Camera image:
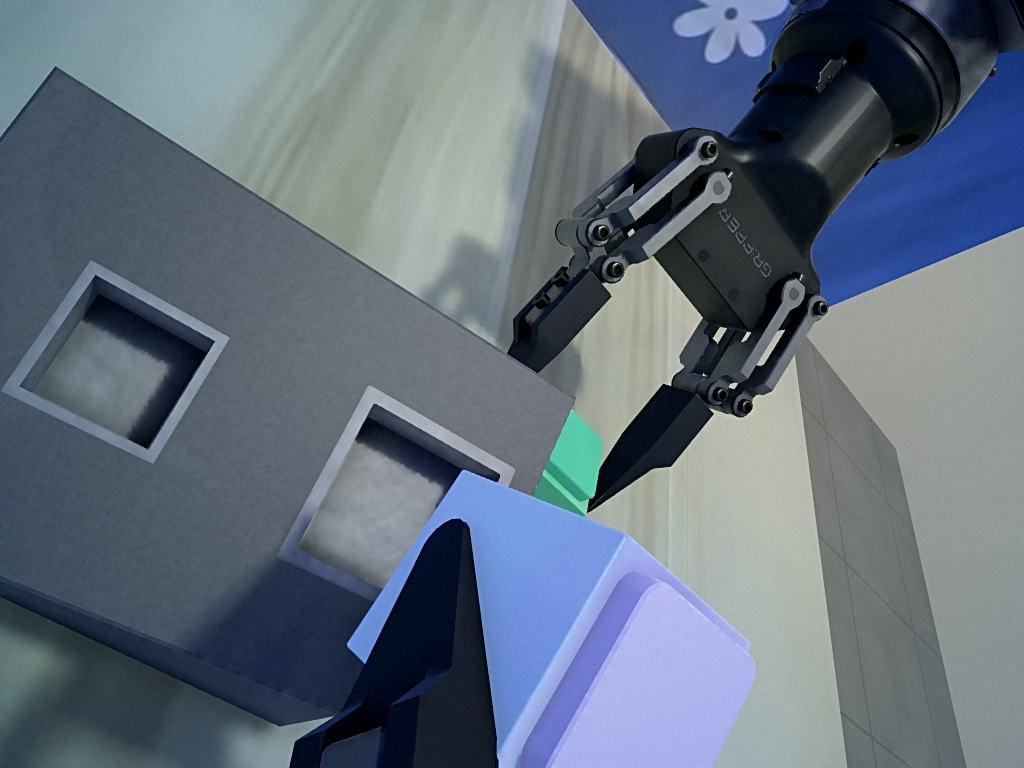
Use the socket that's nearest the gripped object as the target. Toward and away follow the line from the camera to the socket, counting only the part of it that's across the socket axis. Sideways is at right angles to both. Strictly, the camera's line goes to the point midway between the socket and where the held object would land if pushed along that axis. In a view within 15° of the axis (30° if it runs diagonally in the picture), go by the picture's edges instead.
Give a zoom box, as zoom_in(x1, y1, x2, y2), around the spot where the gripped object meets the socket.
zoom_in(130, 178, 720, 768)
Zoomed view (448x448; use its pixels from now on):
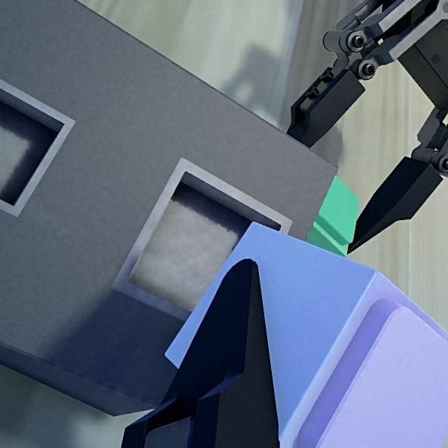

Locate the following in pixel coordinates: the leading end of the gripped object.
(260, 319)

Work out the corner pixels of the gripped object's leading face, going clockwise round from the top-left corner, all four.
(252, 220), (340, 291), (267, 413), (163, 354)

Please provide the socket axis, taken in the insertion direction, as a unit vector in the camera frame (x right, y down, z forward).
[-0.44, 0.08, 0.89]

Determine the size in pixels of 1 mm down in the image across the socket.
3.7

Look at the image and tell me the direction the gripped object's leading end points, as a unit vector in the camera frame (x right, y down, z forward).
[-0.56, -0.11, 0.82]

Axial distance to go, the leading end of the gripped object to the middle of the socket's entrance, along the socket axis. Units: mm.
37.6 mm

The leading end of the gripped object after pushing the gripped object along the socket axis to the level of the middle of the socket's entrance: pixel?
(205, 296)

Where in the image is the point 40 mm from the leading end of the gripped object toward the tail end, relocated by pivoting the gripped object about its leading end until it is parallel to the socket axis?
(362, 363)

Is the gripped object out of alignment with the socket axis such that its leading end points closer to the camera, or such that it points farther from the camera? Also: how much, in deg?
Closer, 12 deg

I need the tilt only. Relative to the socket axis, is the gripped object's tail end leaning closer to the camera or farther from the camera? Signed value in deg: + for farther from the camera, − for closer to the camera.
12

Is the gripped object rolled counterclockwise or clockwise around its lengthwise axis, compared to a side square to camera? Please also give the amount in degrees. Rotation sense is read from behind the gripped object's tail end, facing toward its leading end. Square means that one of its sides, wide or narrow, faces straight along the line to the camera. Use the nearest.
Clockwise, 1 deg

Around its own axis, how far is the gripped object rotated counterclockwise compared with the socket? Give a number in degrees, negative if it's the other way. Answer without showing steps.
-6

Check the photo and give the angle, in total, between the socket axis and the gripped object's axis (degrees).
14 deg
